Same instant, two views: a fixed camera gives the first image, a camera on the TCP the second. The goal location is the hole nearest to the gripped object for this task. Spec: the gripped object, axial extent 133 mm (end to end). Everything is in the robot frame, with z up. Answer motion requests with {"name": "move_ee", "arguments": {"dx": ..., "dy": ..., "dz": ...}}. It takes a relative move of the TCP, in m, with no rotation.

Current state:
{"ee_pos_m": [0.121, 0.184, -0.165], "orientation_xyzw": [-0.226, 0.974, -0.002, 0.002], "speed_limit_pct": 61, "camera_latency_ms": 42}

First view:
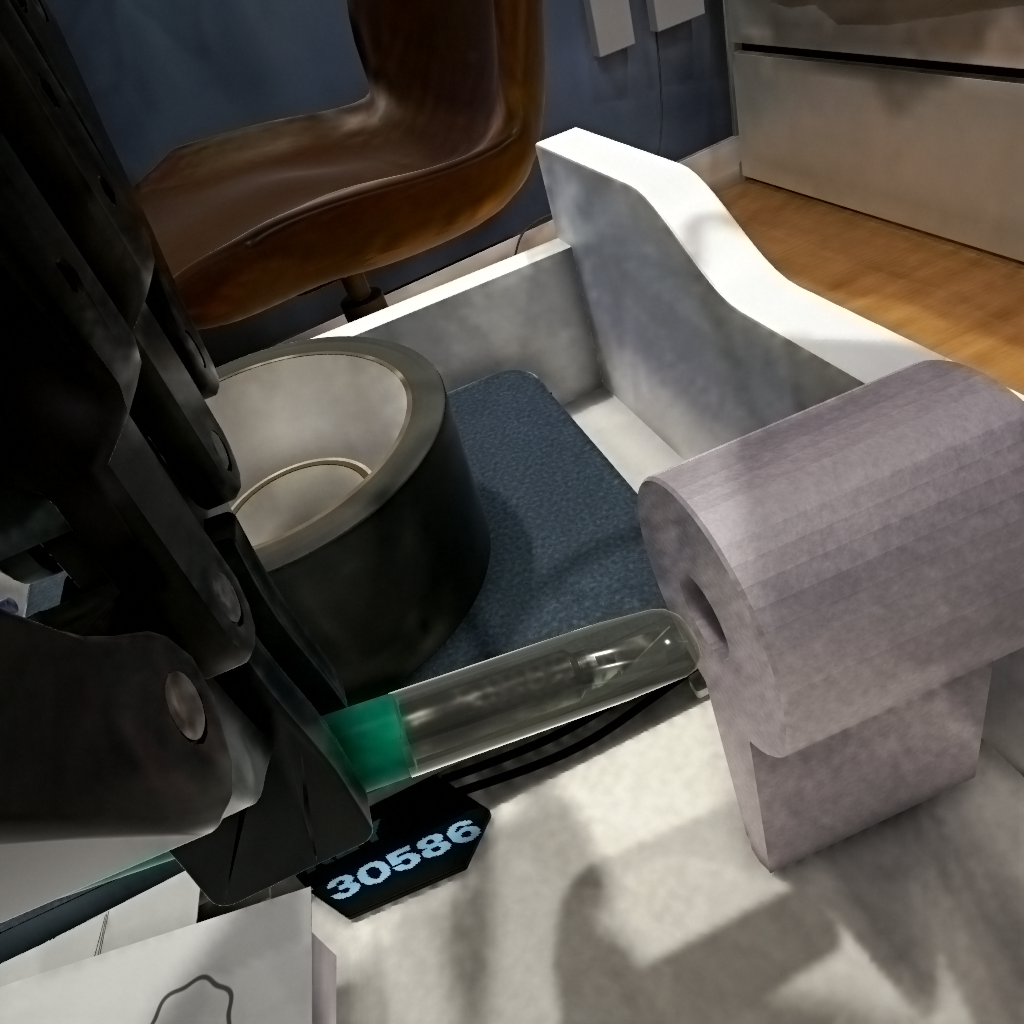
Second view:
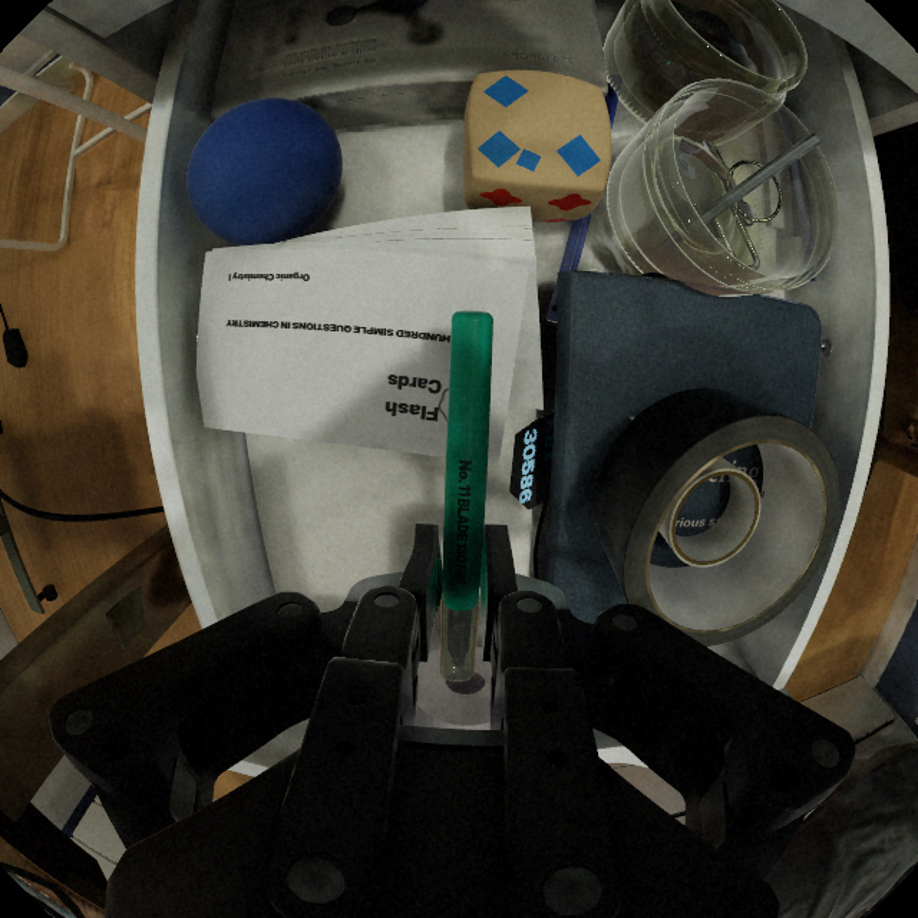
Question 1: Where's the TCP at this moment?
[0.121, 0.184, -0.165]
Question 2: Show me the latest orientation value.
[-0.226, 0.974, -0.002, 0.002]
